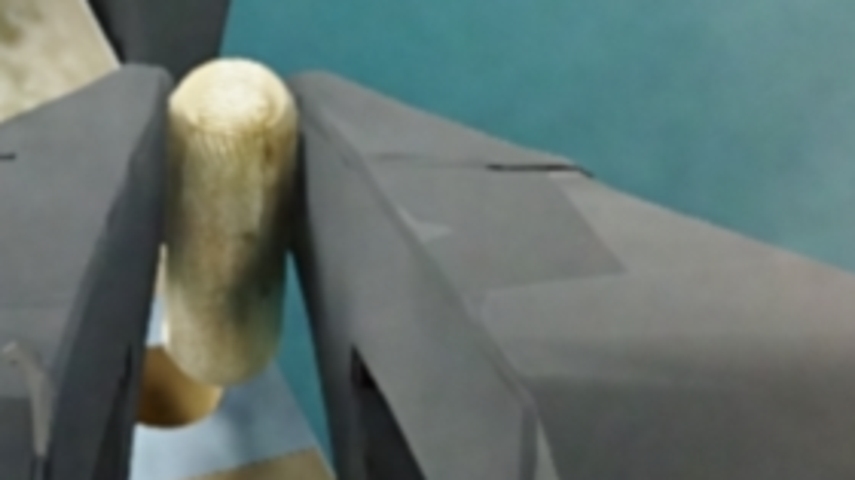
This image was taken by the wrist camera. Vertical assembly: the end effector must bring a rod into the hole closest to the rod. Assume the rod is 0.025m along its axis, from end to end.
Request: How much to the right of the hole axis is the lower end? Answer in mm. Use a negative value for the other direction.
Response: 4

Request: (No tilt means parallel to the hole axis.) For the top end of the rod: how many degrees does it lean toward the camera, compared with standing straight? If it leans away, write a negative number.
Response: +6°

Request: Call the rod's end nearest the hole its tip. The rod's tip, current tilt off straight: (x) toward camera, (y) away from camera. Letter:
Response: y
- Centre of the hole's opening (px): [164, 386]
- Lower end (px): [222, 349]
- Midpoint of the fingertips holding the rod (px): [230, 101]
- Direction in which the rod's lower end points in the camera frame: [0.01, 0.62, 0.78]
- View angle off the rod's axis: 38°
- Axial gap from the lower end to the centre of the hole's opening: 4 mm
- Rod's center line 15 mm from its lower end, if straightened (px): [230, 185]
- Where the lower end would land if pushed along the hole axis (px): [219, 389]
